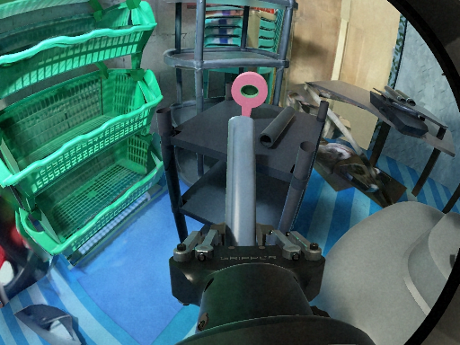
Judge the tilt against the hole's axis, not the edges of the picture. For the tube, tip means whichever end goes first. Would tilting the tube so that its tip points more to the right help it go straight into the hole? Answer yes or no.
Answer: yes

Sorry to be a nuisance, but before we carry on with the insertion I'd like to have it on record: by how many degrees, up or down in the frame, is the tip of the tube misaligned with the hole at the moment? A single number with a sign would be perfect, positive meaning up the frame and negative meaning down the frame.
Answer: +29°

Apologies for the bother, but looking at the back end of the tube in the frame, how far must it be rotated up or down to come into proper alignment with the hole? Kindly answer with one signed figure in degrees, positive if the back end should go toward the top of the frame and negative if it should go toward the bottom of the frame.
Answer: +29°
